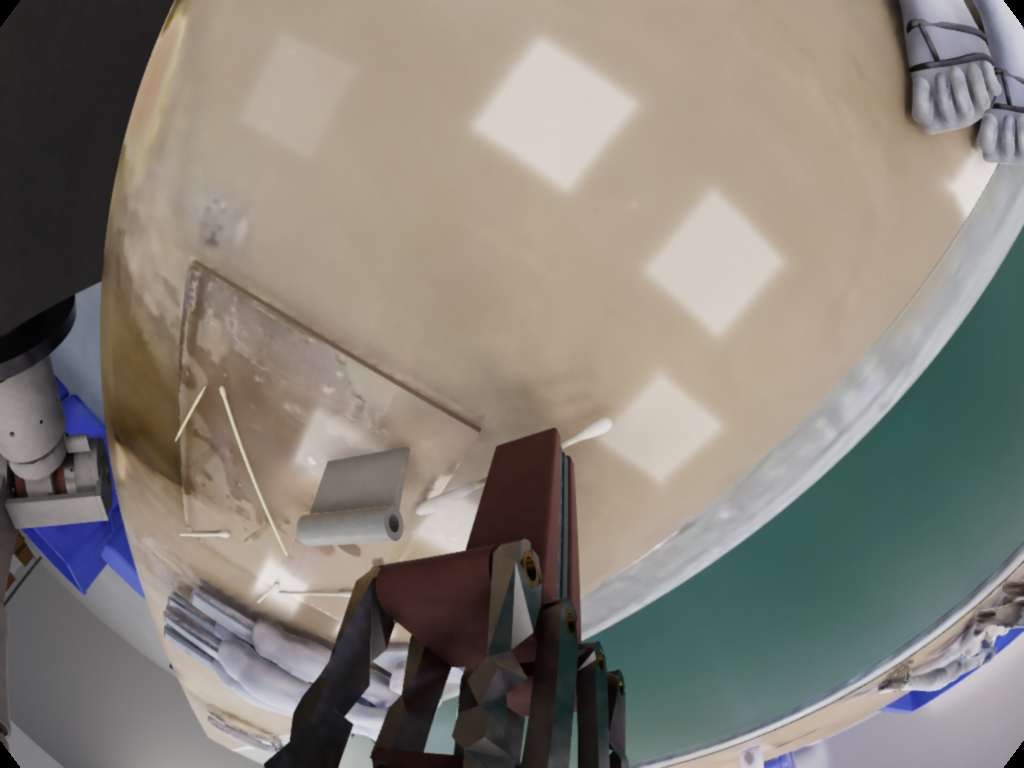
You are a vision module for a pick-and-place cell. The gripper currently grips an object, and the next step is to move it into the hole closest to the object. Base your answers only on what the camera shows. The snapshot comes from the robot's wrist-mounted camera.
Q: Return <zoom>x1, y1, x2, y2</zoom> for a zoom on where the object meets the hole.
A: <zoom>360, 440, 490, 570</zoom>
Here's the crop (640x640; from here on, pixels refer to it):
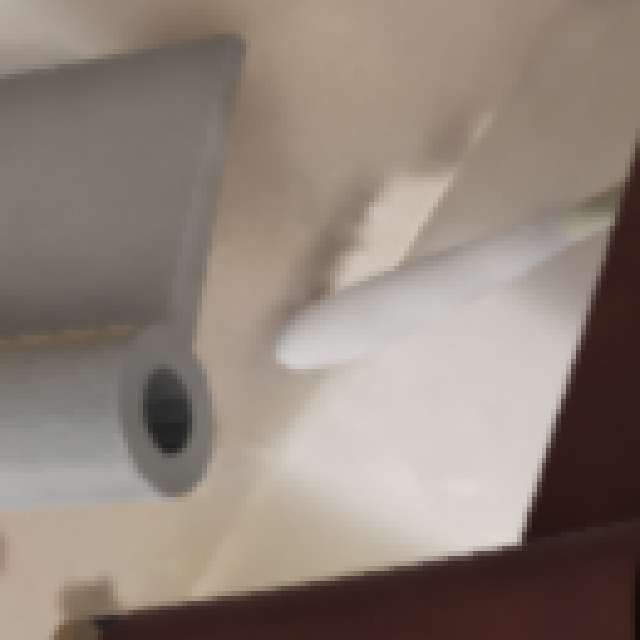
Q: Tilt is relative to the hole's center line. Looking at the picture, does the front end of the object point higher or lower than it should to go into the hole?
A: lower
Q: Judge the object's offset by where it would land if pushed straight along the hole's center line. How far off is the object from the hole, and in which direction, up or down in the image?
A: 3 mm up
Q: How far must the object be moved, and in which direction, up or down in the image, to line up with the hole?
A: 3 mm down
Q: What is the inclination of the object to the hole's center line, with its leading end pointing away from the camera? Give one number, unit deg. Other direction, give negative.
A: -7
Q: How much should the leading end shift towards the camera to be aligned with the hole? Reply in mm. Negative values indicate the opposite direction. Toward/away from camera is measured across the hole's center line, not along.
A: 1
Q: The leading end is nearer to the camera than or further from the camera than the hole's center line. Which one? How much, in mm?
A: Further, 1 mm
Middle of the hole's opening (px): (167, 410)
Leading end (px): (277, 354)
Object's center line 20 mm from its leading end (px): (534, 241)
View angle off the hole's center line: 57°
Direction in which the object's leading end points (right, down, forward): [-0.90, 0.44, 0.04]
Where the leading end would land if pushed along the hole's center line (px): (173, 366)
